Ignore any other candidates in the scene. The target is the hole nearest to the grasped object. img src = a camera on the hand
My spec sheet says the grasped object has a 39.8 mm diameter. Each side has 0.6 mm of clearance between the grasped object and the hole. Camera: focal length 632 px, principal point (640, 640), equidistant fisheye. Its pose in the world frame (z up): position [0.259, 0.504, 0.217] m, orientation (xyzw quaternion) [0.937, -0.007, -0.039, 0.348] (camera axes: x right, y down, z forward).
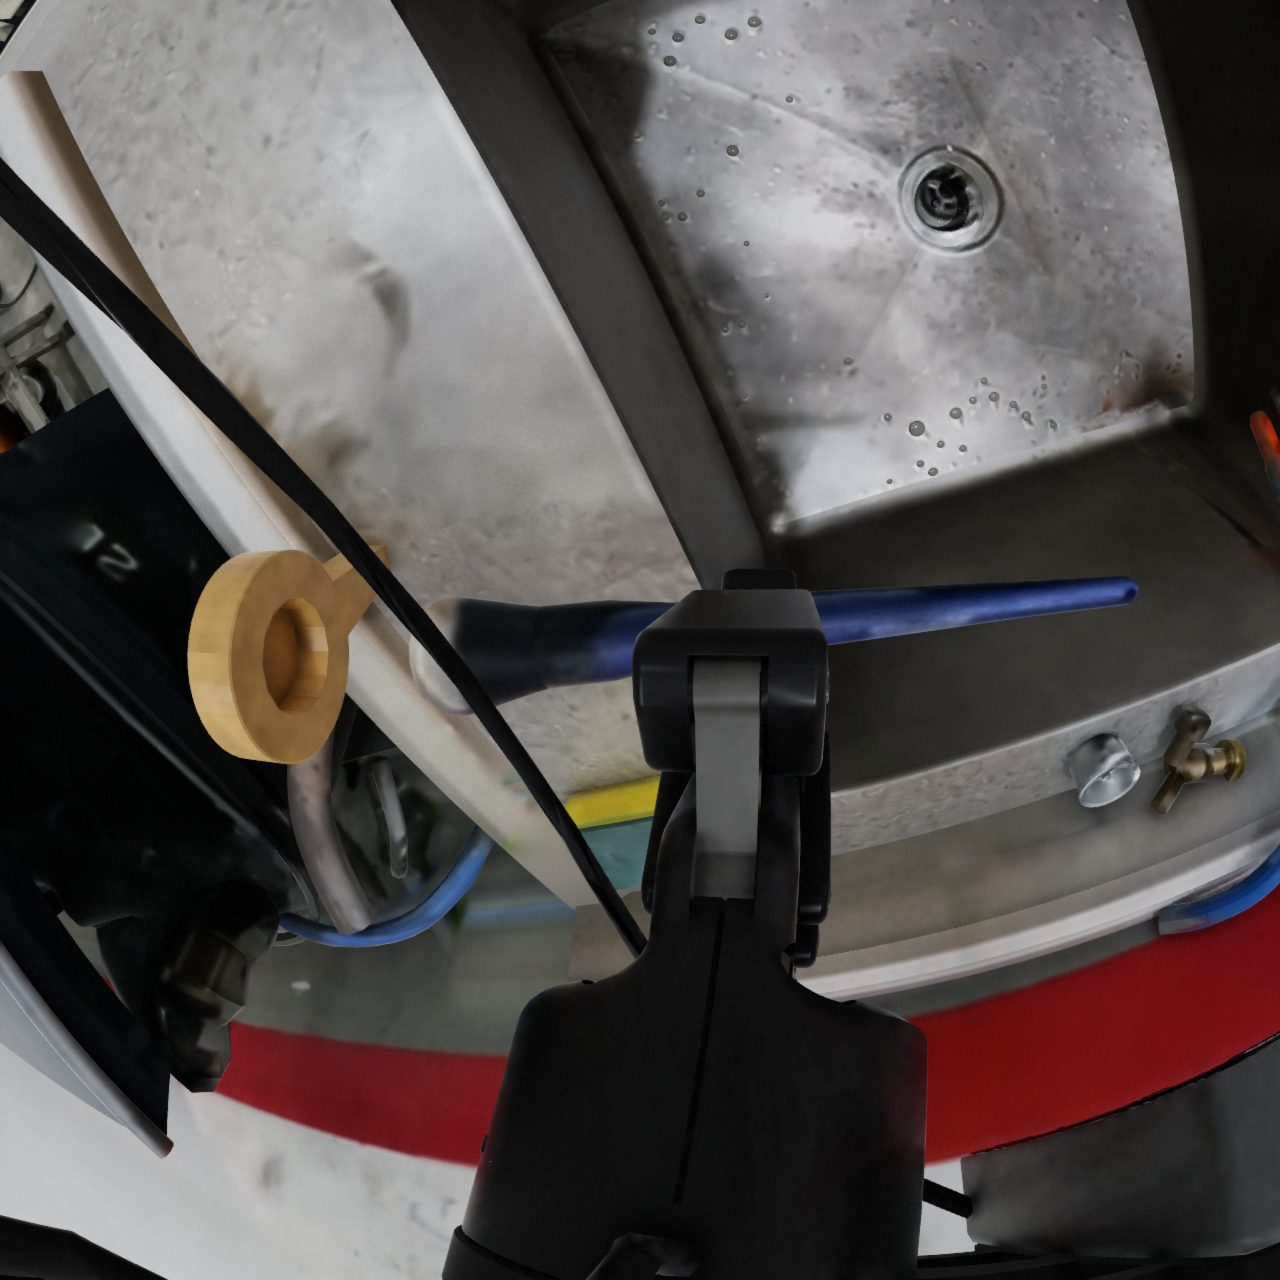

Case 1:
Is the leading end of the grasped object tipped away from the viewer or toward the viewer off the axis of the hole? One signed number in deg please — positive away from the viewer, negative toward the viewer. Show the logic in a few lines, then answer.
Leading end at (430, 658)
50 mm back along its center line: (573, 644)
If it were straight, that would be at (575, 662)
The difference has a component of 1.8 px toward the viewer
At about 0.58 px/mm, that's 1.8 / 0.58 = 3.1 mm
Its tail end leans asin(3.1 / 50) = 4° that way, so its leading end points away from the viewer
Answer: +4
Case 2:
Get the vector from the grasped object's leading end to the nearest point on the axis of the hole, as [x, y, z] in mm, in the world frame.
[0.0, 7.5, 9.2]
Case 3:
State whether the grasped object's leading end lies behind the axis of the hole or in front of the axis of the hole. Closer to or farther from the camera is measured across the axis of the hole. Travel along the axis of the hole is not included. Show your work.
Leading end at (430, 658), hole at (297, 657)
Gap along the axis ≈ 46.5 mm
Pushed straight in, it lands at (315, 655)
Its miss has a component of 18.3 px away from the viewer
Scale that way ≈ 1.55 px/mm
Offset = 18.3 / 1.55 = 11.8 mm
Answer: behind
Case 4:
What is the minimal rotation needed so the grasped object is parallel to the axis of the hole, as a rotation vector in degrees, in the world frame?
[0, -2, -7]
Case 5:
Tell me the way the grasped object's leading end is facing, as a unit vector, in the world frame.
[-0.99, -0.12, 0.03]
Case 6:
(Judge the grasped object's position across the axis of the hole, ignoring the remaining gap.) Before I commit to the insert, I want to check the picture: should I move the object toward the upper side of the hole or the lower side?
Move it toward the lower side in the picture.
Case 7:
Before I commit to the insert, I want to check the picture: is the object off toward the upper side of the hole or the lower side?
It's off toward the upper side in the picture.
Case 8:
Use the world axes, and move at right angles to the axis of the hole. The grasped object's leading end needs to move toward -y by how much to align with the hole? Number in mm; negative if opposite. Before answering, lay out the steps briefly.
Move toward the bottom of the picture ≈ 0.8 mm, along [0.00, -0.73, 0.68]
Move away from the viewer ≈ -11.8 mm, along [0.00, -0.68, -0.73]
y: 0.8 × -0.73 + -11.8 × -0.68 = 7.4 mm
Answer: -7.4
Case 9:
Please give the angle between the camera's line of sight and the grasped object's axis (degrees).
63
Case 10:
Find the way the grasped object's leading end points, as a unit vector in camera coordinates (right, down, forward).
[-0.99, 0.10, 0.14]
